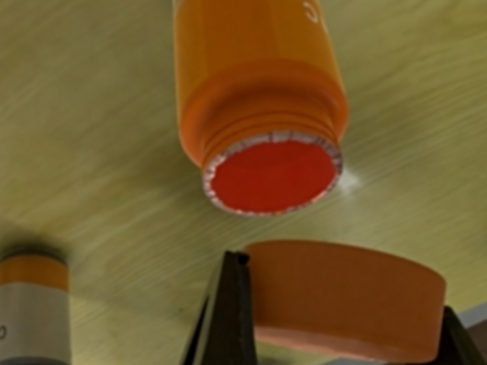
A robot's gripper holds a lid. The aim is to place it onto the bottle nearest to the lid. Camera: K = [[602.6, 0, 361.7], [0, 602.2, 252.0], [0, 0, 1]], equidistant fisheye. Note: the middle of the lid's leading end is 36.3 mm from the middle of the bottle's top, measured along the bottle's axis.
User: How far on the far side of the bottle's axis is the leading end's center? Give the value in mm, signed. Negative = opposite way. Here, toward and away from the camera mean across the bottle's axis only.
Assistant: -8.5

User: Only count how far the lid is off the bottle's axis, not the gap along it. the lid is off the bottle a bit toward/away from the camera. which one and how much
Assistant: toward, 8.5 mm

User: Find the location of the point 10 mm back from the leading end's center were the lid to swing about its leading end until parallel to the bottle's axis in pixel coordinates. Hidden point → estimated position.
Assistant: (352, 308)

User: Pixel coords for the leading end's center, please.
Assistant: (343, 271)

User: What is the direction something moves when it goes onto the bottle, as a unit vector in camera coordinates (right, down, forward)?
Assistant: [-0.22, -0.87, 0.44]

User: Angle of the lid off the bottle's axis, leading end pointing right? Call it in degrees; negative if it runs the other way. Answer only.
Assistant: 21

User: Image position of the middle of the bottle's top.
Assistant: (274, 179)

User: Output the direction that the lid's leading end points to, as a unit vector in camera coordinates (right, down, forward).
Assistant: [0.15, -0.96, 0.26]

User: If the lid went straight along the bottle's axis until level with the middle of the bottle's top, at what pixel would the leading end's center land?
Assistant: (315, 152)

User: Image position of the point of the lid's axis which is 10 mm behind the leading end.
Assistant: (336, 311)

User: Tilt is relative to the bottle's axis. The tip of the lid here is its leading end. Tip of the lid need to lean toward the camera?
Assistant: No

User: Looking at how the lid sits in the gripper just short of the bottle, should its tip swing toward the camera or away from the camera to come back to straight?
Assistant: Its tip should swing 12° away from the camera.

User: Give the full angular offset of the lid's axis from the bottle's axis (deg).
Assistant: 24°
